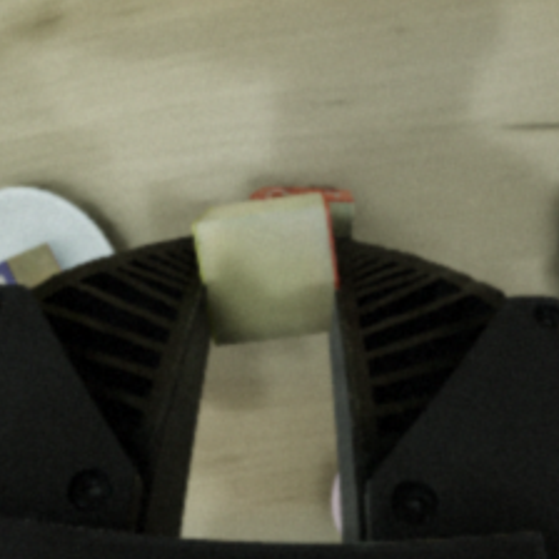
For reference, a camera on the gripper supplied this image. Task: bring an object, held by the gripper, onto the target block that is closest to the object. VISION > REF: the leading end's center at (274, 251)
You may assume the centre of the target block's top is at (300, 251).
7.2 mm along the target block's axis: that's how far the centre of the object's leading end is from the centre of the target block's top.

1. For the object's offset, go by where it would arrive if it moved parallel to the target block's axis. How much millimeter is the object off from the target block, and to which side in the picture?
6.6 mm to the left

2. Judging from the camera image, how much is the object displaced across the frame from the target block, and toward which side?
6.6 mm toward the left

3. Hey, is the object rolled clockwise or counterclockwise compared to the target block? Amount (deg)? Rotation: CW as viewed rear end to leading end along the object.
9° counterclockwise

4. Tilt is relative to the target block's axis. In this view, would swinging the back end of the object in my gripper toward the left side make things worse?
No

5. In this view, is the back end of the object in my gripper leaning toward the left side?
No

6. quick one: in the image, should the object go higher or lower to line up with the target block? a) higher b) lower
b

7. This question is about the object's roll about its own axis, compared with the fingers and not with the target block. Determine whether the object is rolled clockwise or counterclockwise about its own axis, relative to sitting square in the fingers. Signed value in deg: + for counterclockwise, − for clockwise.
9
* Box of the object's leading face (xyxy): [210, 191, 336, 309]
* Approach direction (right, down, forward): [0.06, -0.23, 0.97]
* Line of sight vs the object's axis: 12°
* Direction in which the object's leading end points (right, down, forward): [0.00, -0.23, 0.97]
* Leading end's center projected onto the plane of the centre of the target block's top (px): (276, 246)
